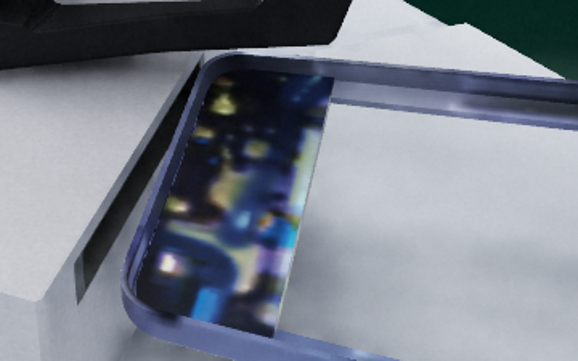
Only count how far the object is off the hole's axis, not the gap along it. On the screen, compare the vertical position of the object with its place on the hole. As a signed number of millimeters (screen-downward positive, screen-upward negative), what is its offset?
+1.7 mm
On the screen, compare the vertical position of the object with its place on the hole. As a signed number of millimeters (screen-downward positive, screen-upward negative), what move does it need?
-1.7 mm
